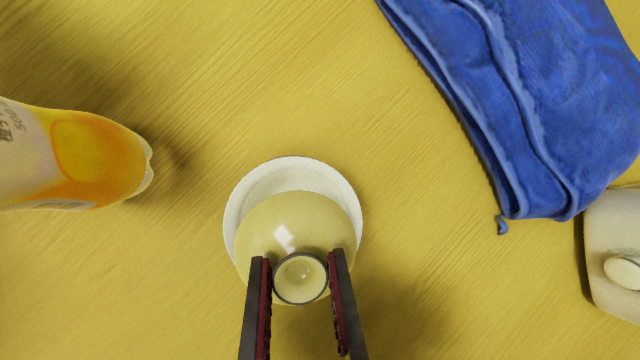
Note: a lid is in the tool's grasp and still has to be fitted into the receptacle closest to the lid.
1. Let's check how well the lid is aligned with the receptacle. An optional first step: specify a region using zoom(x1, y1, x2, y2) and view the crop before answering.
zoom(130, 30, 460, 360)
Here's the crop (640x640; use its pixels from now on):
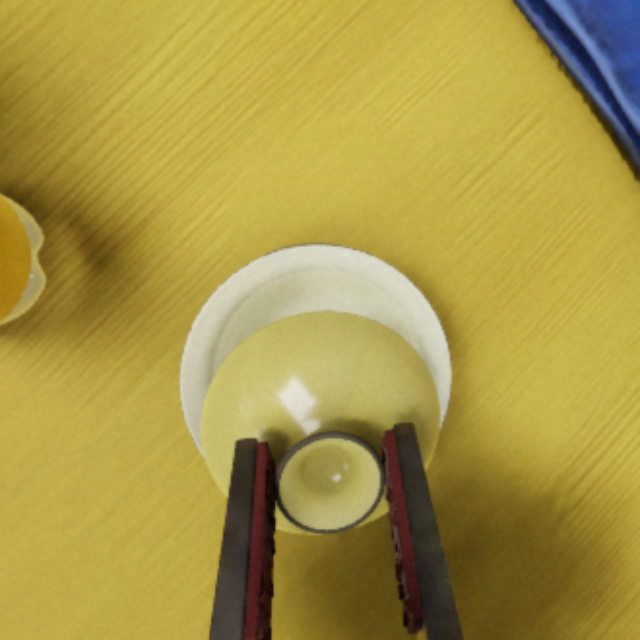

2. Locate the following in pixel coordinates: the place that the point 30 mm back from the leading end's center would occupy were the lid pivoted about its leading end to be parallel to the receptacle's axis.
[326, 464]

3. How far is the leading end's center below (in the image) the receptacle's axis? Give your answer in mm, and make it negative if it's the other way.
13.1

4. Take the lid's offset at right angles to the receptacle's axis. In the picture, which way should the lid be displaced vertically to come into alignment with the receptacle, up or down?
Up

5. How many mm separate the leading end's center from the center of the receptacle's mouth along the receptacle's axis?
Unclear when looking along the axis: probably 1 to 17 mm. A look from the side would settle it.

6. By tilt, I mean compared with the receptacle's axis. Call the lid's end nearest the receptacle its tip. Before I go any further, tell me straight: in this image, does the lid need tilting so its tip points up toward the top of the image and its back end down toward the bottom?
No

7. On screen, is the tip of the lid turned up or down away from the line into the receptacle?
up

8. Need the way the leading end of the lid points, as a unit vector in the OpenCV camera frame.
[-0.14, -0.17, 0.97]

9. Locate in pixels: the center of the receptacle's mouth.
[320, 379]

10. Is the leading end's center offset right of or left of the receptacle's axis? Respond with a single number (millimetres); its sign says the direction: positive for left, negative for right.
-1.3

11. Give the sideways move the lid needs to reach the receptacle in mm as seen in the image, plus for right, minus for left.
-1.3 mm

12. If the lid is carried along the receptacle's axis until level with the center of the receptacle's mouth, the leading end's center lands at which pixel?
[324, 418]

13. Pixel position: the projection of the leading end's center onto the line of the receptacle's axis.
[320, 384]

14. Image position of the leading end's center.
[324, 425]

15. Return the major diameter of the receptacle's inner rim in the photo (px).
264 px

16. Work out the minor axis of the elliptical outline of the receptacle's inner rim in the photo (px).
255 px

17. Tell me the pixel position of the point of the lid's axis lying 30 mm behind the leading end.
[330, 482]
